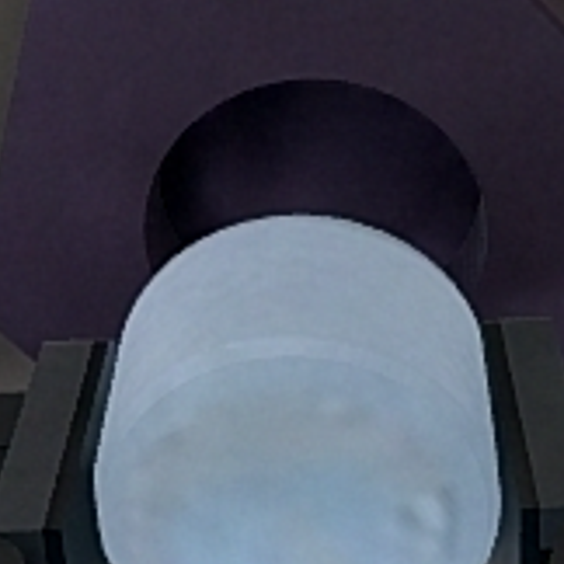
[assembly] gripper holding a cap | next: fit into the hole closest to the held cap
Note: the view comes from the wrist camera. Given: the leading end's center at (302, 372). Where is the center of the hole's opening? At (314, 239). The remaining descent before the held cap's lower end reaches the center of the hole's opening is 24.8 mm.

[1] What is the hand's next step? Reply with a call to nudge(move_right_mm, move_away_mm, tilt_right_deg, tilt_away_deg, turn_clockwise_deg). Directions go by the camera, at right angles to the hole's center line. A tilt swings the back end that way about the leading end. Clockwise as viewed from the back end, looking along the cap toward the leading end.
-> nudge(0.1, -1.8, -1, 0, 0)
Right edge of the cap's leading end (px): (486, 386)
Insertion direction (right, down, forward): [0.07, -0.58, 0.81]
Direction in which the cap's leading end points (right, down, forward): [0.06, -0.58, 0.81]
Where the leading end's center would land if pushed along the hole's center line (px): (312, 252)
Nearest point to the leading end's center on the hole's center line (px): (304, 358)
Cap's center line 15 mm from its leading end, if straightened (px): (295, 458)
